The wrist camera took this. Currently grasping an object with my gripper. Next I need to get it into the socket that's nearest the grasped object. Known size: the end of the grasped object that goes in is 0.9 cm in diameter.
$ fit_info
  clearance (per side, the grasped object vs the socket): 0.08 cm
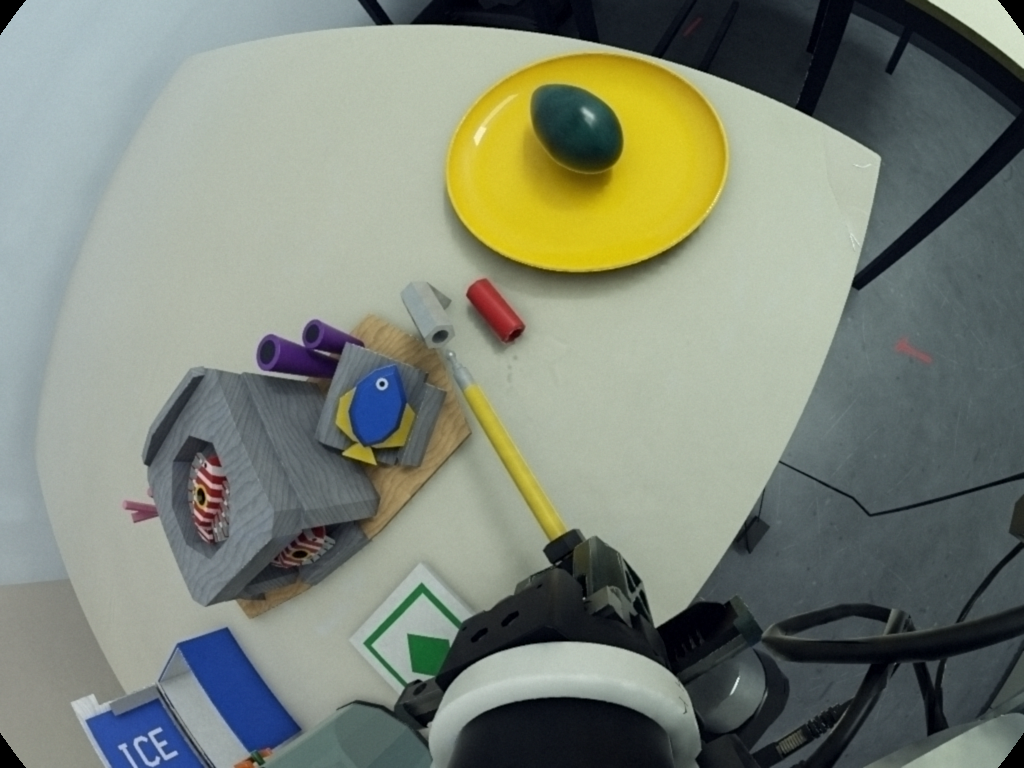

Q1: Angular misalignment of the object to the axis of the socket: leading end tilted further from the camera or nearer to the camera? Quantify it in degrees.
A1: 1 degree nearer
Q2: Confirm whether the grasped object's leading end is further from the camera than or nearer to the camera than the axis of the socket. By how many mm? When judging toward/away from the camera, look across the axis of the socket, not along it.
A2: 2 mm further
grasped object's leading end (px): (447, 350)
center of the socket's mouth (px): (440, 336)
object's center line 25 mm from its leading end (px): (466, 383)
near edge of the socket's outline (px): (437, 331)
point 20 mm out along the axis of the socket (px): (454, 361)
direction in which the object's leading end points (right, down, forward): [-0.49, -0.74, 0.46]
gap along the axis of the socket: 9 mm
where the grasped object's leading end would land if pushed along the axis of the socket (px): (440, 338)
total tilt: 1 degree
